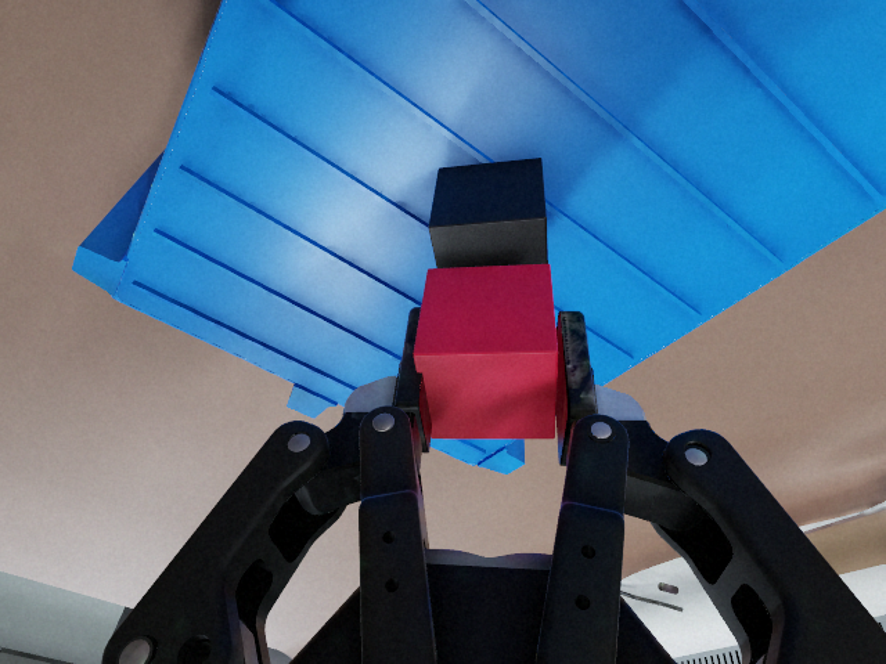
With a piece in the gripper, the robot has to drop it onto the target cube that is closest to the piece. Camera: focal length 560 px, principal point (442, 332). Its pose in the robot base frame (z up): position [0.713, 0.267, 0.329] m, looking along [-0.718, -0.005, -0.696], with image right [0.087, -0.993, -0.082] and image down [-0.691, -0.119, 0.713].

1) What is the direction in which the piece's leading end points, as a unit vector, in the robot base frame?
[-0.04, -0.01, -1.00]

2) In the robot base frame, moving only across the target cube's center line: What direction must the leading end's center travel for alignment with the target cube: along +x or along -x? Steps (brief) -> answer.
Move right ≈ -0.3 mm, along [0.12, -0.99, 0.00]
Move farther from the camera ≈ -6.0 mm, along [-0.99, -0.12, 0.00]
x: -0.3 × 0.12 + -6.0 × -0.99 = 5.9 mm
Final answer: +x

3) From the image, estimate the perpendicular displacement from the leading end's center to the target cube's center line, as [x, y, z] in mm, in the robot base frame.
[5.9, 1.0, 0.0]

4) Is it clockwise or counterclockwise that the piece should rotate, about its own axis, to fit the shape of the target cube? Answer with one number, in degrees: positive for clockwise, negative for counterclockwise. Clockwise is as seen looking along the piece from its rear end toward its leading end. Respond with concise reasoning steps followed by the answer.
Across its leading end, its midline runs from (434, 313) to (549, 309)
Matched to the target cube, that would run from (435, 314) to (549, 308)
So it's rolled about 2° clockwise
Final answer: -2

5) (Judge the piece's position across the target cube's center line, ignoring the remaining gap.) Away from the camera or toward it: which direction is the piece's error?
Away from the camera.

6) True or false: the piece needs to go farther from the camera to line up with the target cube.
False

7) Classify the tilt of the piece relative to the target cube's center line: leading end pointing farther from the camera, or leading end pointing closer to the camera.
farther

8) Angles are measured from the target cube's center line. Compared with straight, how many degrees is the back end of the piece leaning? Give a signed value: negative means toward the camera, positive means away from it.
-2°

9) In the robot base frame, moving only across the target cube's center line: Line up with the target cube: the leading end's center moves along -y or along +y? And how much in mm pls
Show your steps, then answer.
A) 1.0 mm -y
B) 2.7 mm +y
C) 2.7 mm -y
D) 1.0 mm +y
Move right ≈ -0.3 mm, along [0.12, -0.99, 0.00]
Move farther from the camera ≈ -6.0 mm, along [-0.99, -0.12, 0.00]
y: -0.3 × -0.99 + -6.0 × -0.12 = 1.0 mm
Final answer: D
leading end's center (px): (491, 311)
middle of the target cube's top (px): (491, 268)
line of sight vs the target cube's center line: 39°
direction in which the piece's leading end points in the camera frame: [0.08, -0.69, 0.72]

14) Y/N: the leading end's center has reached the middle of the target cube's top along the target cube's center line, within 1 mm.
no
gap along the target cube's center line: 13.5 mm
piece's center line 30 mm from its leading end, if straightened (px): (488, 387)
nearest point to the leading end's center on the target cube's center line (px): (490, 297)
